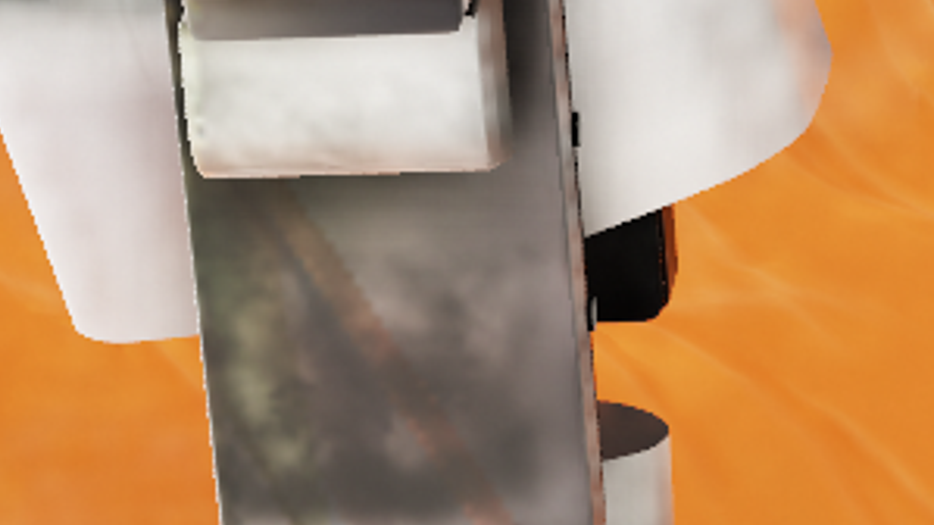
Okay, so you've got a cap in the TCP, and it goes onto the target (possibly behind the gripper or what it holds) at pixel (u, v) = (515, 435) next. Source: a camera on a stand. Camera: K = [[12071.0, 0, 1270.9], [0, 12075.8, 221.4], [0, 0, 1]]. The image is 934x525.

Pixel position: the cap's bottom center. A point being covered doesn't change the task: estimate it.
[454, 189]

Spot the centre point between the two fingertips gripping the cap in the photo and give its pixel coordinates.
[456, 434]

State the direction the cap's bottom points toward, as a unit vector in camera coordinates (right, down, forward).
[0.30, 0.89, 0.35]

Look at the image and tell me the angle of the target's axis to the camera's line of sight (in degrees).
77°

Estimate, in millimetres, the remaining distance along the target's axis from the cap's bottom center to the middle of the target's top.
15 mm

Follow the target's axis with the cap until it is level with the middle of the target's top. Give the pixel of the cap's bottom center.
[469, 437]

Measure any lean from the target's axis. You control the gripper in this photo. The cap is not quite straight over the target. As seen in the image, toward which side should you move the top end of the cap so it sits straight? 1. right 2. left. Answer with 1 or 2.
1

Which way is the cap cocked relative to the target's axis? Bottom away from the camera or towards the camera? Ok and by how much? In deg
Away, 7°

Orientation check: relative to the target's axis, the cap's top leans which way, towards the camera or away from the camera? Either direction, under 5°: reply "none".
Towards
